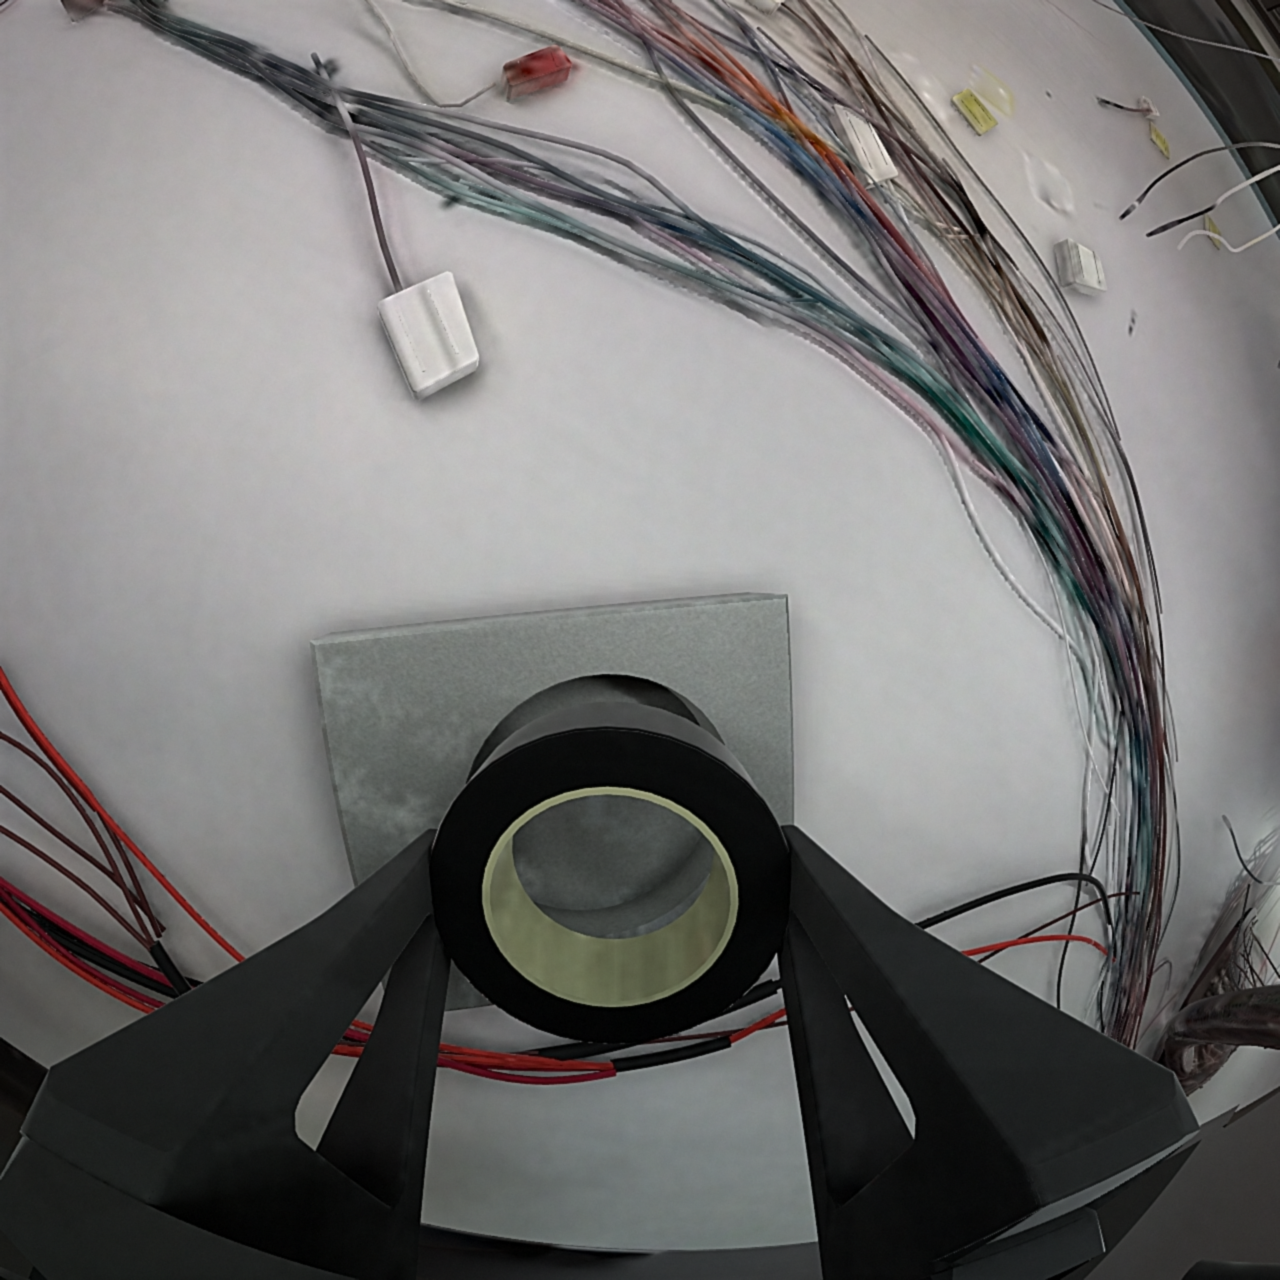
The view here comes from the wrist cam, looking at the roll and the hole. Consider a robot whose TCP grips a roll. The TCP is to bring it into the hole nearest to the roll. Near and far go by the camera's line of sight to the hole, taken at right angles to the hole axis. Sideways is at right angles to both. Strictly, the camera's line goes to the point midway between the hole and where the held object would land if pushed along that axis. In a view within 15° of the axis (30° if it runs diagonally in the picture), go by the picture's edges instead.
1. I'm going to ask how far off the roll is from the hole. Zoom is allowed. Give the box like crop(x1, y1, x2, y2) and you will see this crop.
crop(300, 590, 810, 1100)
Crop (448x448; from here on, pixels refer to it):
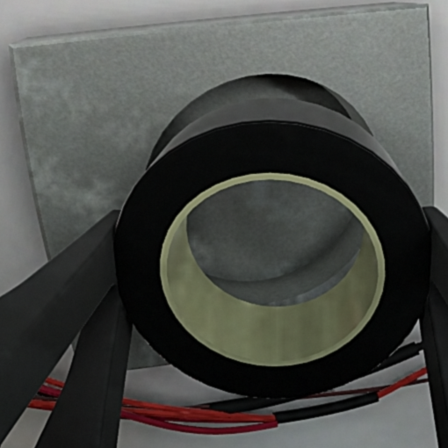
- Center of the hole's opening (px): (268, 196)
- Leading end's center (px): (274, 231)
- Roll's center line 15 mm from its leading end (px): (272, 263)
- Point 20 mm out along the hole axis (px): (290, 229)
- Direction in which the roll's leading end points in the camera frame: [-0.02, -0.08, 1.00]
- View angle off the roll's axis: 24°
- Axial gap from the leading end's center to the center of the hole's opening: 21 mm
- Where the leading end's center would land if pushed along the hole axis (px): (253, 197)

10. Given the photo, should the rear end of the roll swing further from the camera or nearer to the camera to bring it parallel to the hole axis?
Further

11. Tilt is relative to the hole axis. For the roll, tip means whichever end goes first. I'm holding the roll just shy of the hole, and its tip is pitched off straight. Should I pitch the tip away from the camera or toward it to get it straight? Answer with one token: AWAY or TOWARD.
TOWARD

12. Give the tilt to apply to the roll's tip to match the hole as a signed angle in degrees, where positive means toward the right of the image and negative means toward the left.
-13°

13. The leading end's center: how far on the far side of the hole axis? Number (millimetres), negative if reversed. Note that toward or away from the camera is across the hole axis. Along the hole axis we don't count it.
-2

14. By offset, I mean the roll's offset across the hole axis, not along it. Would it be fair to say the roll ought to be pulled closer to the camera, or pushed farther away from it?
pushed
